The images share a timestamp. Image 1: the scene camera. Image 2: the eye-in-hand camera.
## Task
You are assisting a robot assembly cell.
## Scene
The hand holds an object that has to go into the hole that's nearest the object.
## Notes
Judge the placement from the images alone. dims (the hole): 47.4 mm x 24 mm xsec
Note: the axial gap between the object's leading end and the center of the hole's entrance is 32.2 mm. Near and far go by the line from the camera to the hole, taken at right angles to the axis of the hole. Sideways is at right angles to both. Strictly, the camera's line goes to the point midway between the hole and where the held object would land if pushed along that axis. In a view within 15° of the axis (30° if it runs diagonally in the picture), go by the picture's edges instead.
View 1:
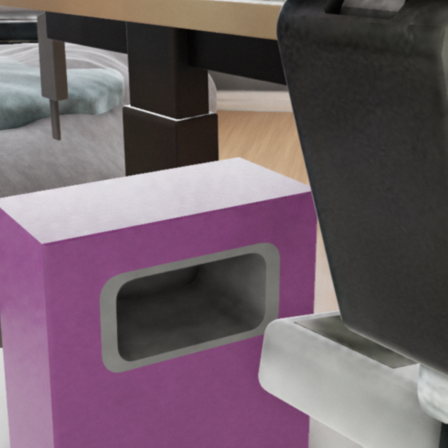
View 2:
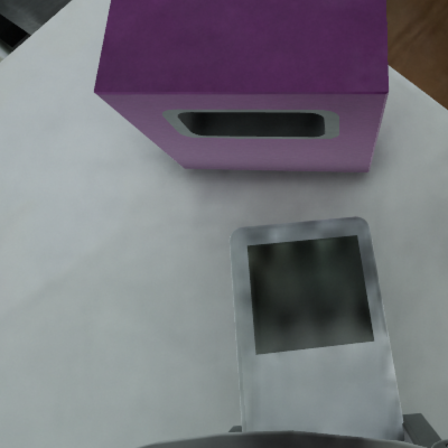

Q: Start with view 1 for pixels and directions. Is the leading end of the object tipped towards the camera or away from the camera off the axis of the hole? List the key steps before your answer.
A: Leading end at [315, 341]
20 mm back along its center line: [380, 373]
If it were straight, that would be at [370, 378]
The difference has a component of 6.4 px away from the camera
At about 2.98 px/mm, that's 6.4 / 2.98 = 2.1 mm
Its tail end leans asin(2.1 / 20) = 6° that way, so its leading end points towards the camera
Final answer: Towards
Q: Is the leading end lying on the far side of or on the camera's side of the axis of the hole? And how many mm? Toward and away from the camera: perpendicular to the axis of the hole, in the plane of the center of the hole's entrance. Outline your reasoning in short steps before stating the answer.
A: View 1: leading end at [315, 341], hole at [194, 305]
View 2: leading end at [297, 224], hole at [253, 125]
Let g be the gap along the axis, d the offset away from view 1's camera, and s the offset downward in view 1
s ≈ -10.3 mm
In view 1 it looks 29.3 mm out along the axis: 0.63 g + 0.78 d + 0.03 s = 29.3
In view 2 it looks 29.5 mm out along the axis: 0.95 g + 0.16 d + 0.28 s = 29.5
Solving: g = 32.1 mm, d = 12.1 mm
Final answer: 12.1 mm to the far side
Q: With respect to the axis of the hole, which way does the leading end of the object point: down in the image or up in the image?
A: Down
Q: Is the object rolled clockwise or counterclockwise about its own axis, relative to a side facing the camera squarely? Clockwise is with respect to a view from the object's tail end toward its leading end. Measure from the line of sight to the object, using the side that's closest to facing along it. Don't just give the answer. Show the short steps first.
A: Across its leading end, its midline runs from [310, 372] to [319, 310]
Square to the camera, that would run from [301, 371] to [328, 312]
So it's rolled about 24° counterclockwise
Final answer: Counterclockwise
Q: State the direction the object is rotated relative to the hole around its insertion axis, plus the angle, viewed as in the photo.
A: clockwise, 10°
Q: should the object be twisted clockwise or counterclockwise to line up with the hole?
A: counterclockwise
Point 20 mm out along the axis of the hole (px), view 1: [234, 335]
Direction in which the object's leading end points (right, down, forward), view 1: [-0.54, -0.21, 0.81]
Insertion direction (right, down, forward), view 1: [-0.41, -0.25, 0.88]
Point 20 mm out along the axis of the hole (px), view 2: [249, 184]
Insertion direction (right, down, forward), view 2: [0.05, -0.94, 0.33]
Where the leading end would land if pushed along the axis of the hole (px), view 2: [300, 125]
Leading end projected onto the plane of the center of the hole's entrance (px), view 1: [242, 294]
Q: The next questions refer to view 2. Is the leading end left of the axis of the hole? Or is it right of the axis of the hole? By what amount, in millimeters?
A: 15.7 mm right
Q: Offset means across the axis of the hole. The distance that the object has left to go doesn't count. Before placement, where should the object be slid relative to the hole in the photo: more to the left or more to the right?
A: It should be slid more to the left.
